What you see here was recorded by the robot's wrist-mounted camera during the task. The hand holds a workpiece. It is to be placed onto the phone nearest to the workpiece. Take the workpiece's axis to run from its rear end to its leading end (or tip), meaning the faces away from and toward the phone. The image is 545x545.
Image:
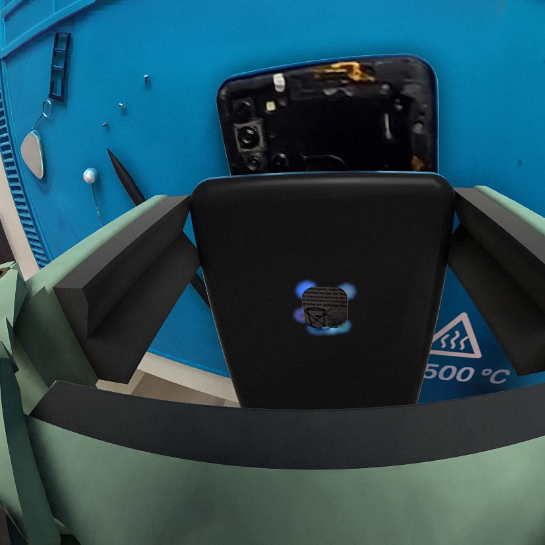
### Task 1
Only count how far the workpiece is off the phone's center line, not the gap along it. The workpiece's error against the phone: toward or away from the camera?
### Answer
Away

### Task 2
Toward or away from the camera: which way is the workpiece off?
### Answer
Away from the camera

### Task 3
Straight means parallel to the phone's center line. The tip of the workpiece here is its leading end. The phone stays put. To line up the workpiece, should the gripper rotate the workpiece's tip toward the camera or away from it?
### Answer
Rotate the tip 9° toward the camera.

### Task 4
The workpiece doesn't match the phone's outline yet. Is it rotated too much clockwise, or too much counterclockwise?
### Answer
It's rotated too much clockwise.

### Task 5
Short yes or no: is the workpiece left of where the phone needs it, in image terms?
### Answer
No

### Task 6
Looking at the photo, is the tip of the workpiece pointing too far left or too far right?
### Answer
It's pointing too far left.

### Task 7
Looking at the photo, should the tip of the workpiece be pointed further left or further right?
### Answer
It should be pointed further right.
